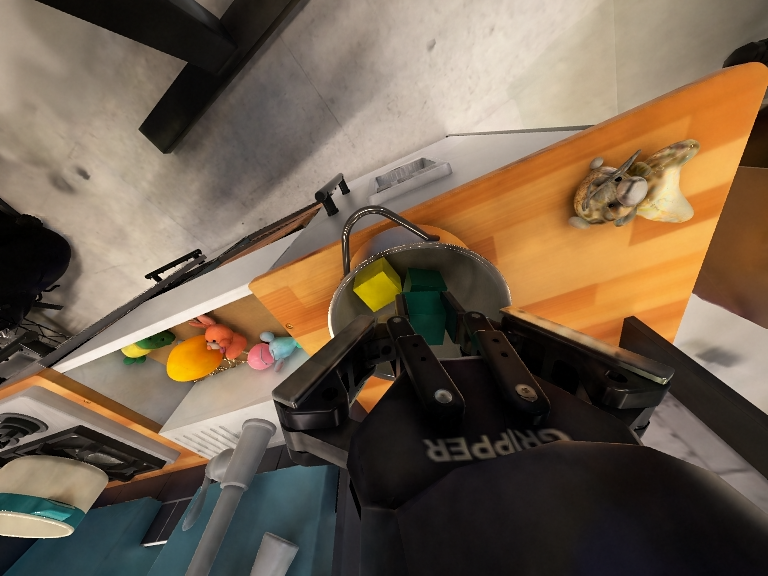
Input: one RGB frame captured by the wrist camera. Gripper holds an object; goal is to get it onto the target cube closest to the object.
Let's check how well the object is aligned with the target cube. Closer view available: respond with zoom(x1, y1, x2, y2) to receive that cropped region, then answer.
zoom(350, 260, 460, 370)
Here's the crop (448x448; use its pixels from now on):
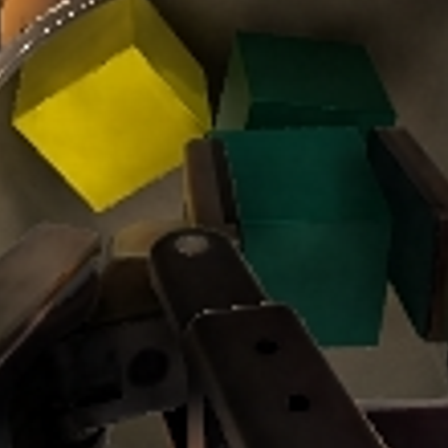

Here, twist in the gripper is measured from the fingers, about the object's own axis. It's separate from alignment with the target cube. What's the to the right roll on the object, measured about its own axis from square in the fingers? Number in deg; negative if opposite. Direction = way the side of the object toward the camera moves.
1
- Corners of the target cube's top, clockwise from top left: (251, 98), (400, 114), (359, 230), (223, 217)
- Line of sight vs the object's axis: 37°

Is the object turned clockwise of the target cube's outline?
No.
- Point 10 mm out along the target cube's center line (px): (317, 198)
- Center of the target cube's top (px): (308, 167)

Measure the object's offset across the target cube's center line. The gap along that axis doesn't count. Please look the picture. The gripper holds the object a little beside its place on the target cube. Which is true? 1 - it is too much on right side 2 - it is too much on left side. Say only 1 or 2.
2

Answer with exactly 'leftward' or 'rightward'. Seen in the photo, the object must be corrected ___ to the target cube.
rightward
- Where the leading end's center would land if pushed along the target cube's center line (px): (273, 176)
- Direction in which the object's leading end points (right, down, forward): [-0.04, -0.51, 0.86]
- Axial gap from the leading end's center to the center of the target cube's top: 4 mm
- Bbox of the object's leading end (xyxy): [201, 124, 357, 250]
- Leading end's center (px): (276, 190)
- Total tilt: 3°
